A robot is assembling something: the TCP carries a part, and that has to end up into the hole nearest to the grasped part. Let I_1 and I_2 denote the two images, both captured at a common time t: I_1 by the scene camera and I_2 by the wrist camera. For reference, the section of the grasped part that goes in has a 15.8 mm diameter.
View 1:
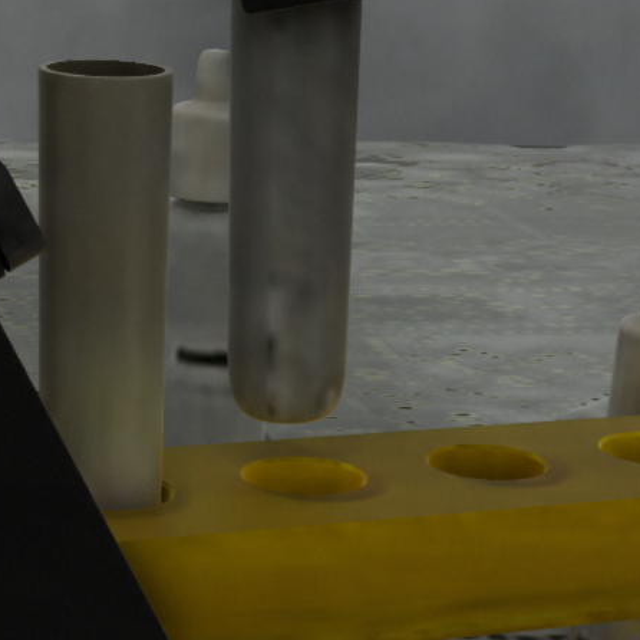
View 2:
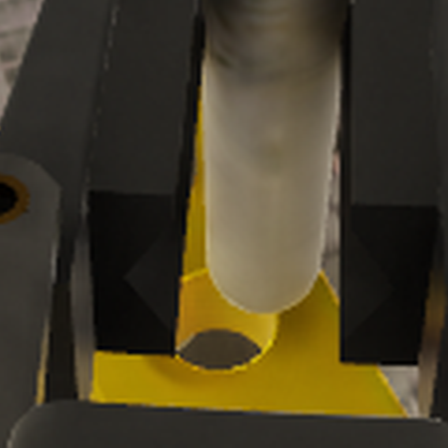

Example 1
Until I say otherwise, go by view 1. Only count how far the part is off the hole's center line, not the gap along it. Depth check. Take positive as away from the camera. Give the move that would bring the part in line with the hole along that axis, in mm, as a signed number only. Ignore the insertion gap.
-6.4
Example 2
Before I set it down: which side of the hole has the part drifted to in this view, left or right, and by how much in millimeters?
Left, 2.8 millimeters
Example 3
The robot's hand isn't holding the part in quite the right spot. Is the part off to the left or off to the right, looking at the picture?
It's off to the left.
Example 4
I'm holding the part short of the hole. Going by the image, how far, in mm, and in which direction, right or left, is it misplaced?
2.8 mm, left
